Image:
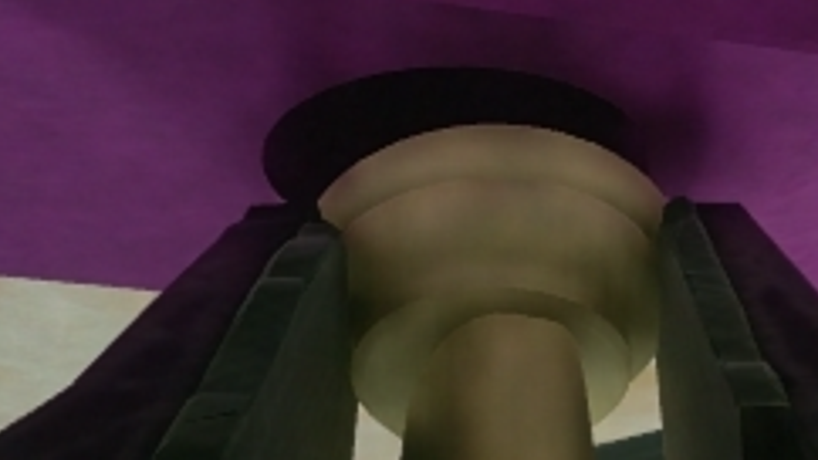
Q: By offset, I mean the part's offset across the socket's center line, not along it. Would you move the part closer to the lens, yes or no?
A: Yes
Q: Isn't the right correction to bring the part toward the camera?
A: Yes
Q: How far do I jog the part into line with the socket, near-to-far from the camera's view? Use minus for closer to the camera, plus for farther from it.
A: -1.6 mm
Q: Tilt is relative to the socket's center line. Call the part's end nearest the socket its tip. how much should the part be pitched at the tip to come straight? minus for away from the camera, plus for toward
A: +12.5°
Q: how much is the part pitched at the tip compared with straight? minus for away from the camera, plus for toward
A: -12.5°
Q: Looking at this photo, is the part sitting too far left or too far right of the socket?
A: It's sitting too far right.
